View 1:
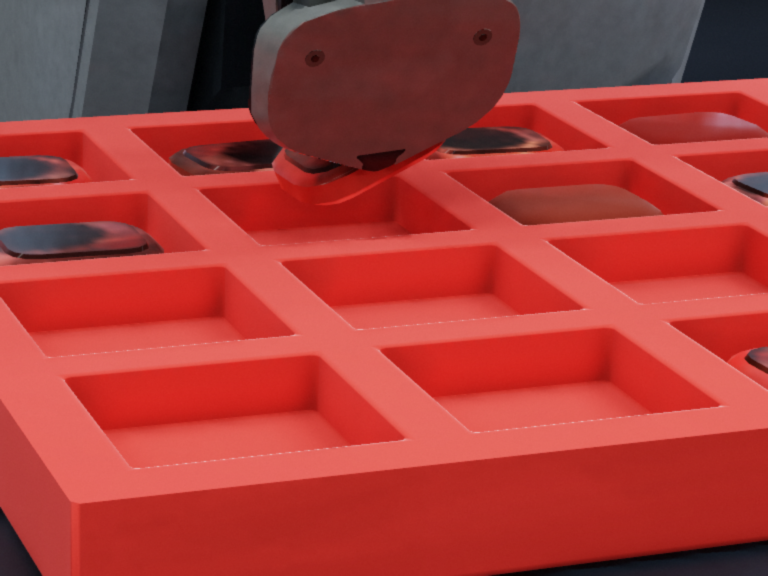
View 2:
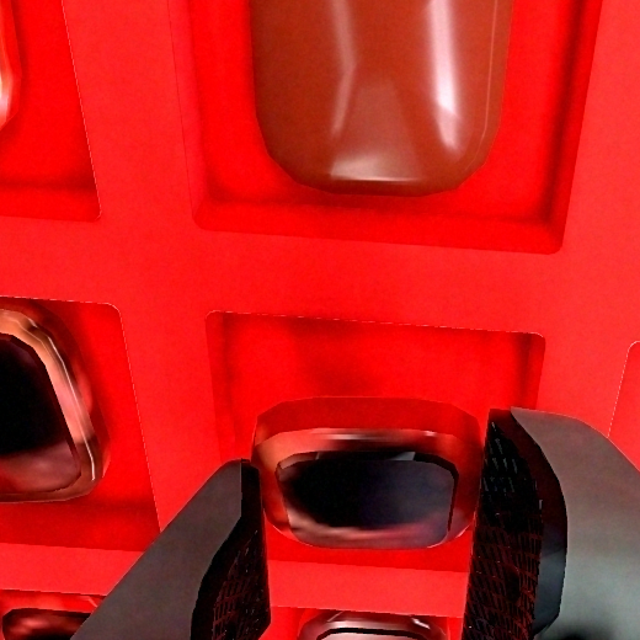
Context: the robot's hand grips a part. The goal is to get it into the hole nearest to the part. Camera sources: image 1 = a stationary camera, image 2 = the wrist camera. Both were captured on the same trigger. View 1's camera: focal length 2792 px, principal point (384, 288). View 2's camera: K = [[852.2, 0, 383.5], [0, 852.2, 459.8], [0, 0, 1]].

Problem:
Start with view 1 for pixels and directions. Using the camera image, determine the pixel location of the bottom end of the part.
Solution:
(368, 164)

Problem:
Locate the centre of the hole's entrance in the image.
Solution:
(332, 208)

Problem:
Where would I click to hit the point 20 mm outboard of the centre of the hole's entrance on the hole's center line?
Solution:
(334, 124)

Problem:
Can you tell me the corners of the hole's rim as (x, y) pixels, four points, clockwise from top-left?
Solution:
(191, 187), (396, 174), (479, 229), (262, 244)

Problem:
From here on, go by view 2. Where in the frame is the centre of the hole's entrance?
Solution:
(373, 458)

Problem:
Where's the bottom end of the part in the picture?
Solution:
(369, 452)

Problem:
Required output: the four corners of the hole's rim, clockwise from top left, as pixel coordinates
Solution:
(203, 312), (552, 328), (507, 575), (229, 563)

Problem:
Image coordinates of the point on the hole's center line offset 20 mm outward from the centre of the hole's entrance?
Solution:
(368, 540)

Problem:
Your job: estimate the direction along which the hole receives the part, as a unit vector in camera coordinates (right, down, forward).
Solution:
[0.02, -0.62, 0.79]

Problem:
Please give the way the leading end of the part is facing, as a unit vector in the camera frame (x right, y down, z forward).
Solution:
[0.01, -0.89, 0.46]

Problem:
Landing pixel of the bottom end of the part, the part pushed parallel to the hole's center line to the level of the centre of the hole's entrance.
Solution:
(371, 415)

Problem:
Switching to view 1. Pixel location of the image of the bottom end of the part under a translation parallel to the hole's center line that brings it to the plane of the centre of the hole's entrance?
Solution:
(367, 205)

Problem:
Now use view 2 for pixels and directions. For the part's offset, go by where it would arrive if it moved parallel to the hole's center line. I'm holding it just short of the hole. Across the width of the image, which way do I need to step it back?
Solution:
To the right.

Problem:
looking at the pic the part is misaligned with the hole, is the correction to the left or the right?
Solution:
to the right

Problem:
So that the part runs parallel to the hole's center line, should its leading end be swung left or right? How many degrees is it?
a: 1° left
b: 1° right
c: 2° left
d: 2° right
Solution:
d

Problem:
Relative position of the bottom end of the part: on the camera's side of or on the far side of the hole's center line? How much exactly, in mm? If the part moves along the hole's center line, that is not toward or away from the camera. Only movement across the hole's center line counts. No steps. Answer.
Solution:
camera's side, 8.8 mm

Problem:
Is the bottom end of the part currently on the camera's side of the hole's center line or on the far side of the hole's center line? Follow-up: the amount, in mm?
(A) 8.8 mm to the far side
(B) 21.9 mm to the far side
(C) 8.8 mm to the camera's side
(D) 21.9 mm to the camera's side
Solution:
C

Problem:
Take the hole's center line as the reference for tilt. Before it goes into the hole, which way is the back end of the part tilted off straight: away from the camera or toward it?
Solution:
The back end is tilted 24° away from the camera.

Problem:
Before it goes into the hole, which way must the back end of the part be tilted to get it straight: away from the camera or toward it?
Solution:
The back end must be tilted 24° toward the camera.
